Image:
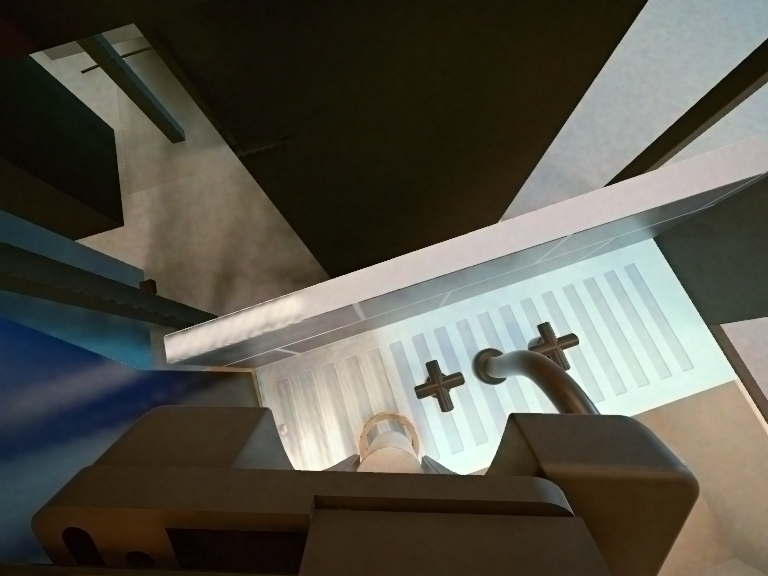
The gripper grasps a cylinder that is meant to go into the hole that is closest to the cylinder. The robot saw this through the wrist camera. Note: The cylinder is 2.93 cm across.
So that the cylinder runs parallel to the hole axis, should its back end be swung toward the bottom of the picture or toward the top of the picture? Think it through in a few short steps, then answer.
Leading end at (391, 455)
50 mm back along its center line: (390, 470)
If it were straight, that would be at (390, 480)
The difference has a component of 9.8 px toward the top of the picture
At about 2.26 px/mm, that's 9.8 / 2.26 = 4.3 mm
Its back end leans asin(4.3 / 50) = 5° that way, so its leading end points toward the bottom of the picture
=> Down
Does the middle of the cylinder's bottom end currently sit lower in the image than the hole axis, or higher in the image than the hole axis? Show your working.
Leading end at (391, 455), hole at (389, 445)
Gap along the axis ≈ 6.0 mm
Pushed straight in, it lands at (391, 453)
Its miss has a component of 7.8 px toward the bottom of the picture
Scale that way ≈ 1.65 px/mm
Offset = 7.8 / 1.65 = 4.7 mm
=> Lower
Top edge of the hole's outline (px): (389, 419)
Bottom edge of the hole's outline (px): (389, 472)
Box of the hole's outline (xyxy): [365, 419, 413, 472]
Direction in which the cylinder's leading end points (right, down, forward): [0.02, 0.35, 0.94]
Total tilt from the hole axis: 5 degrees
